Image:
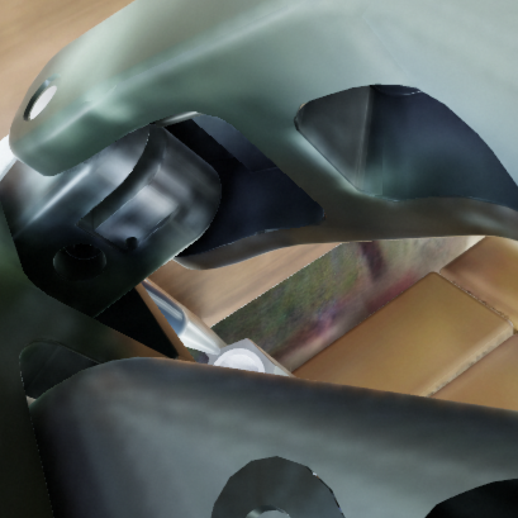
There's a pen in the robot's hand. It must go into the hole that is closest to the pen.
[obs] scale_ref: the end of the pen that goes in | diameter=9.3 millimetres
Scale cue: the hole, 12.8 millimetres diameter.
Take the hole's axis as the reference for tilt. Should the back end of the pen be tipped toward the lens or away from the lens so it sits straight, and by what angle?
Toward the lens, 11°
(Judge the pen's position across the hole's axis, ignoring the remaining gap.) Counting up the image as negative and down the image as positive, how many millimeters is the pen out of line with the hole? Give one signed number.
-3.1 mm
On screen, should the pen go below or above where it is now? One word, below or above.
below
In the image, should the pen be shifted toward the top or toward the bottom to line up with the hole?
Toward the bottom
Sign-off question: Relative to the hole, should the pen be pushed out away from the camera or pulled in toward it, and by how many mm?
In toward the camera, 3.9 mm
